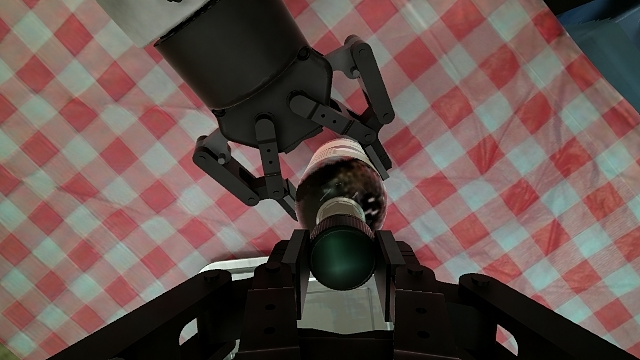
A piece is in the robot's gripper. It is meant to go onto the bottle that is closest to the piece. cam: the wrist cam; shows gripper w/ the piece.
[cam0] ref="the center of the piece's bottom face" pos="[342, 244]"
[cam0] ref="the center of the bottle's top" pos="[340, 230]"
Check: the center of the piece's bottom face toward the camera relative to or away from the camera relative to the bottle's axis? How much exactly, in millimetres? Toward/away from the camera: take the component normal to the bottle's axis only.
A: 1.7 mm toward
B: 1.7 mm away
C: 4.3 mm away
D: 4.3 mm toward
D
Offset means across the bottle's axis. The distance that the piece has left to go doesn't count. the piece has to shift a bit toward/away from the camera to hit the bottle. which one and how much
away, 4.3 mm
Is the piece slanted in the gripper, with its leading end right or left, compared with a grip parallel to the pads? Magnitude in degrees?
0°
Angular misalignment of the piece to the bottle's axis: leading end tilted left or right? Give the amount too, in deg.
0°
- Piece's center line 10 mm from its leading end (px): [342, 252]
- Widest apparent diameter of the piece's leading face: 65 px
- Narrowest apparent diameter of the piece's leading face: 60 px
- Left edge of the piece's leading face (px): [309, 244]
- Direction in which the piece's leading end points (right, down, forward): [0.05, -0.20, 0.98]
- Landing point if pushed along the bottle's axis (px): [341, 222]
